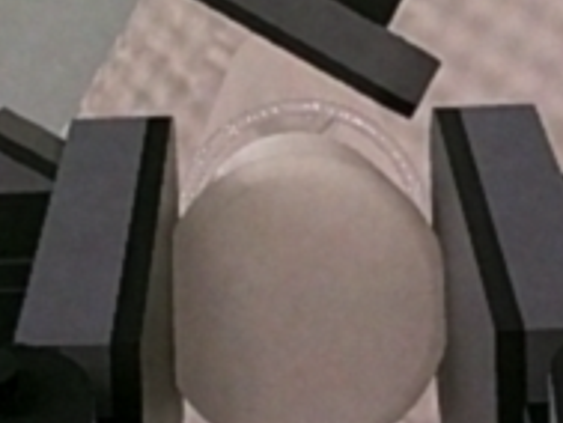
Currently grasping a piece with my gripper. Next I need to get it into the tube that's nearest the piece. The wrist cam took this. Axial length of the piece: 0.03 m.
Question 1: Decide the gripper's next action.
It's lined up and straight, so push it straight in.
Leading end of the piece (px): (297, 239)
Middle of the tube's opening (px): (301, 229)
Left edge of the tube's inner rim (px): (189, 229)
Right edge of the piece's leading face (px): (404, 238)
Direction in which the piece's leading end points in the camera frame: [-0.02, 0.12, 0.99]
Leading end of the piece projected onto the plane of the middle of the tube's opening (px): (297, 230)
